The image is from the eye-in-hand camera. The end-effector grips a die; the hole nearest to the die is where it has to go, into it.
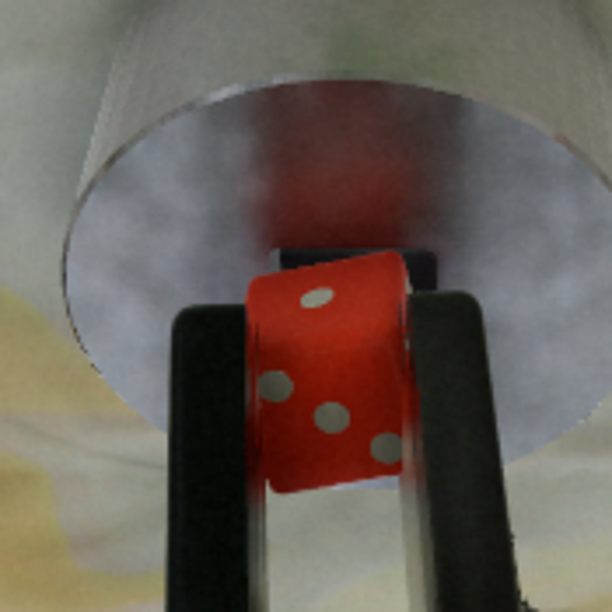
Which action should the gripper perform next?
Swing the die's tail end 16 degrees away from the camera, pivoting on its leading end. Roll it 14 degrees clockwise, as seen from its tail end. Move the die 1 mm right. Then guide it straight in.
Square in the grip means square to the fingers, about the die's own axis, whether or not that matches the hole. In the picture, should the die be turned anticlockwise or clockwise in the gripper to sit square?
clockwise
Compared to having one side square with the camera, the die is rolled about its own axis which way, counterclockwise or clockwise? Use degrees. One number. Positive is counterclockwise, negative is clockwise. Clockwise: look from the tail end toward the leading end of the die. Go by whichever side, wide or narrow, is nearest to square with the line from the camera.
20
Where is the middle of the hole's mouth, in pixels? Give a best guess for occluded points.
[354, 308]
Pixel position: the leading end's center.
[342, 326]
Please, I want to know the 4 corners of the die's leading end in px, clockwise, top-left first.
[246, 273], [401, 242], [437, 379], [287, 406]
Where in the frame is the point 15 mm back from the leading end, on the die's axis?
[332, 414]
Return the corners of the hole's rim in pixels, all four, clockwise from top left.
[266, 246], [439, 249], [436, 366], [275, 363]
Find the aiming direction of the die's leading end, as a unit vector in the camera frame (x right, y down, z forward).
[0.06, -0.35, 0.93]
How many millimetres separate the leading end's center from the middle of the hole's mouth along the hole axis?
2 mm
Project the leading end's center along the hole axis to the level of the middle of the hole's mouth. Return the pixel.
[343, 309]
